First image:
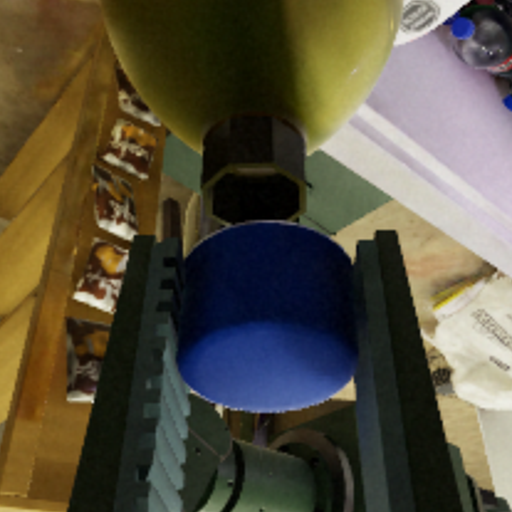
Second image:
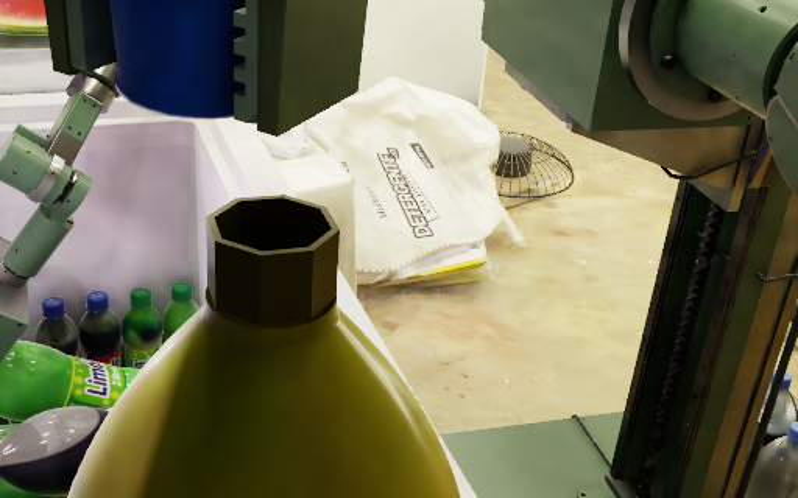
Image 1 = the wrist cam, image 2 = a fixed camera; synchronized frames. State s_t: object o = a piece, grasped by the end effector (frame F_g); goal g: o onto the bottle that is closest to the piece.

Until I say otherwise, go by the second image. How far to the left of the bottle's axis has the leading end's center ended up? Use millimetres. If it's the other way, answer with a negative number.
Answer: 10.2
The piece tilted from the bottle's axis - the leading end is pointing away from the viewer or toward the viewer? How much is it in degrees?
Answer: away, 5.7°
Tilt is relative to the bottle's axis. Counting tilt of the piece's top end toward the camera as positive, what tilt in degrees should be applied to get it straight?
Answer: -5.7°
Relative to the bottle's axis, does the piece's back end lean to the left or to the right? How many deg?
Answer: left, 3.1°
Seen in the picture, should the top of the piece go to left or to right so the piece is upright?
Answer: right
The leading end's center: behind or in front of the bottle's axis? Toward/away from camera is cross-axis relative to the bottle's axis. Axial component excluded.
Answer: in front
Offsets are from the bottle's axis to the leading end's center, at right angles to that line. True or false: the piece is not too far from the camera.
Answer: True
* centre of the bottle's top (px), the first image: (254, 200)
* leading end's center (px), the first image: (268, 283)
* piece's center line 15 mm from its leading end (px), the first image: (268, 353)
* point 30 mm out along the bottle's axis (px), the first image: (254, 313)
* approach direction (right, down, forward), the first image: [-0.05, -0.80, 0.59]
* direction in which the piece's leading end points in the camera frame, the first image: [-0.04, -0.73, 0.68]
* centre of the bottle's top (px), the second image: (273, 223)
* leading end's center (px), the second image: (214, 75)
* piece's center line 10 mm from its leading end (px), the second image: (210, 16)
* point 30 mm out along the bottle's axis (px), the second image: (276, 70)
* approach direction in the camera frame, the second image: [-0.08, 0.88, 0.48]
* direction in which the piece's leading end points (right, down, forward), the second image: [-0.04, 0.82, 0.57]
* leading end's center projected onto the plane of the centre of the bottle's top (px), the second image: (217, 245)
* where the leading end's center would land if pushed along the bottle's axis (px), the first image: (266, 158)
